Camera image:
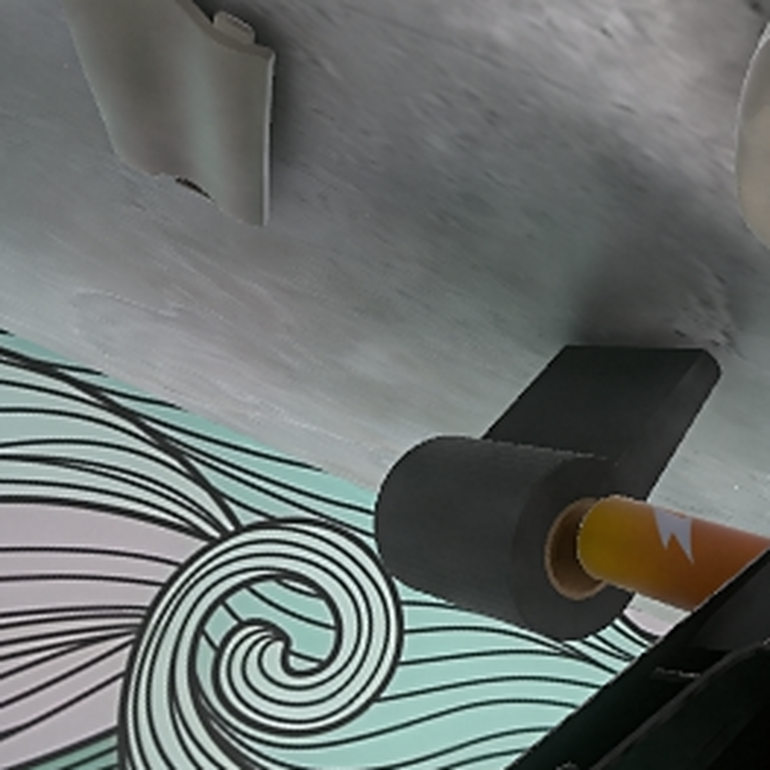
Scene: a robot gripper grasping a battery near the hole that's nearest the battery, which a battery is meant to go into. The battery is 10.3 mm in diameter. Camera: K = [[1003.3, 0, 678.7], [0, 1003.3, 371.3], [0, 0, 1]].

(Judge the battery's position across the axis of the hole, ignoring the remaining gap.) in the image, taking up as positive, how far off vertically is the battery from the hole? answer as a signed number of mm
+2 mm
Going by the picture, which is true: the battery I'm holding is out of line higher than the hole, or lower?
higher
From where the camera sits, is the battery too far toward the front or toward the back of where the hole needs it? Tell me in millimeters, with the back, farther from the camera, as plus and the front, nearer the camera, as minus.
-3 mm
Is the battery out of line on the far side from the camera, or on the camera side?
On the camera side, 3 mm.
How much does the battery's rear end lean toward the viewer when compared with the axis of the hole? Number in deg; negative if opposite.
-2
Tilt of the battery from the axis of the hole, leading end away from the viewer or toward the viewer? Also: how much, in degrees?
Toward, 2°
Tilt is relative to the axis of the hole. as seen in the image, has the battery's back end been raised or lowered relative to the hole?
it's been lowered.
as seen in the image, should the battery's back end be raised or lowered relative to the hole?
it should be raised.
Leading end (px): (605, 536)
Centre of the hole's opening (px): (585, 548)
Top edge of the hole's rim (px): (595, 505)
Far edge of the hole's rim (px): (616, 555)
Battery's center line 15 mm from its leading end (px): (695, 565)
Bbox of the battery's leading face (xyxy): [573, 494, 636, 578]
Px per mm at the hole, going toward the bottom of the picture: 8.0
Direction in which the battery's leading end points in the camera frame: [-0.72, -0.10, 0.69]
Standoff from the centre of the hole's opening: 6 mm
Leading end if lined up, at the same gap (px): (617, 556)
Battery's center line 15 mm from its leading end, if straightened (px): (695, 556)
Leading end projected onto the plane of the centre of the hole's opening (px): (573, 528)
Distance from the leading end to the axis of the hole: 3 mm
